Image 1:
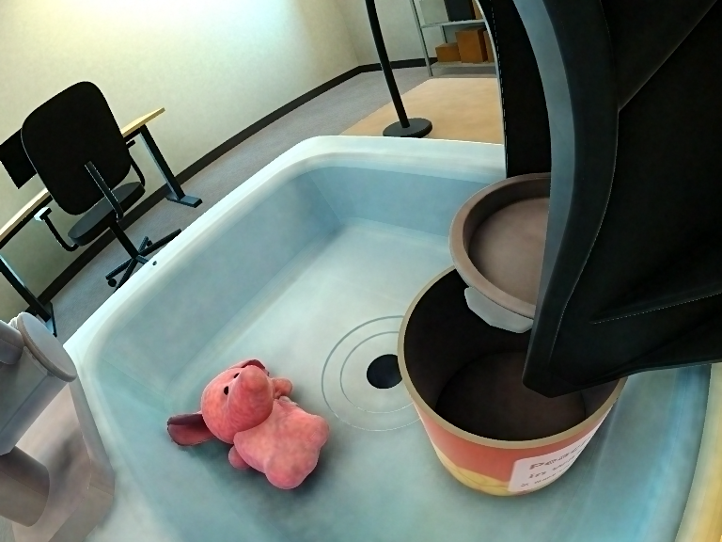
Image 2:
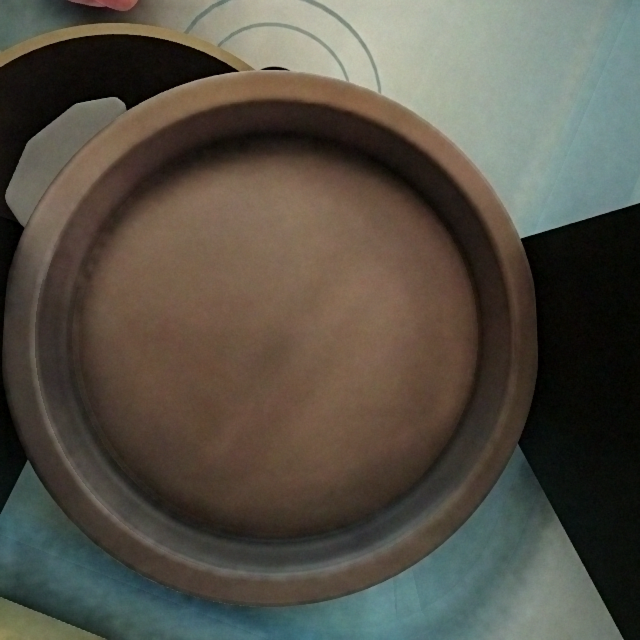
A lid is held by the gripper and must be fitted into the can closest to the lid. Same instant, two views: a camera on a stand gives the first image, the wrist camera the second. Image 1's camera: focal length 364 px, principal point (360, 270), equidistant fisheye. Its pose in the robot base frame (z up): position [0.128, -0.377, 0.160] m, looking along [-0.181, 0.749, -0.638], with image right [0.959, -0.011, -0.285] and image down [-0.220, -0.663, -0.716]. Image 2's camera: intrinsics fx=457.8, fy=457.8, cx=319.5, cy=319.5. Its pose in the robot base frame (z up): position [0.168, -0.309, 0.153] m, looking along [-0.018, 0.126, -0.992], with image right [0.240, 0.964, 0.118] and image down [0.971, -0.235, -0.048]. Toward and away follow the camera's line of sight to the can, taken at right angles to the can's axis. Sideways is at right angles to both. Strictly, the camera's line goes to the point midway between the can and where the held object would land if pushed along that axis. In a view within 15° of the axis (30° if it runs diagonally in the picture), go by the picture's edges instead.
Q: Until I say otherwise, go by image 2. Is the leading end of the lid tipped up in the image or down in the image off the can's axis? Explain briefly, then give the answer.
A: Leading end at (286, 335)
10 mm back along its center line: (292, 337)
If it were straight, that would be at (290, 334)
The difference has a component of 2.9 px down in the image
At about 8.4 px/mm, that's 2.9 / 8.4 = 0.3 mm
Its tail end leans asin(0.3 / 10) = 2° that way, so its leading end points up in the image
=> Up
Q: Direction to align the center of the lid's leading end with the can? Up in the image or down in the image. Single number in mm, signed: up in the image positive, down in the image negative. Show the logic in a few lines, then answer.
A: Leading end at (286, 335), can at (129, 229)
Gap along the axis ≈ 4.6 mm
Pushed straight in, it lands at (285, 336)
Its miss has a component of 104.8 px down in the image
Scale that way ≈ 6.7 px/mm
Offset = 104.8 / 6.7 = 15.6 mm
=> 15.6
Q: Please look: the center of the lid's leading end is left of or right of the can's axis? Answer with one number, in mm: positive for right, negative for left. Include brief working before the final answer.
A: Leading end at (286, 335), can at (129, 229)
Gap along the axis ≈ 4.6 mm
Pushed straight in, it lands at (285, 336)
Its miss has a component of 157.3 px right
Scale that way ≈ 6.88 px/mm
Offset = 157.3 / 6.88 = 22.9 mm
=> 22.9
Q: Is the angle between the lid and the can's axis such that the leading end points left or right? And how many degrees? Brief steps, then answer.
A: Leading end at (286, 335)
10 mm back along its center line: (292, 337)
If it were straight, that would be at (290, 334)
The difference has a component of 2.0 px right
At about 8.4 px/mm, that's 2.0 / 8.4 = 0.2 mm
Its tail end leans asin(0.2 / 10) = 1° that way, so its leading end points left
=> Left, 1°
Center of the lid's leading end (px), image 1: (563, 253)
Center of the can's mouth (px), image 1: (516, 331)
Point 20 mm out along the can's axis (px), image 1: (518, 274)
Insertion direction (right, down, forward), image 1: [0.28, 0.72, 0.64]
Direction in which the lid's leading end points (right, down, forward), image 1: [0.25, 0.73, 0.63]
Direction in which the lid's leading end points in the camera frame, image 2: [-0.14, 0.01, 0.99]
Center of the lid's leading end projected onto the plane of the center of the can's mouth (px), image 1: (562, 265)
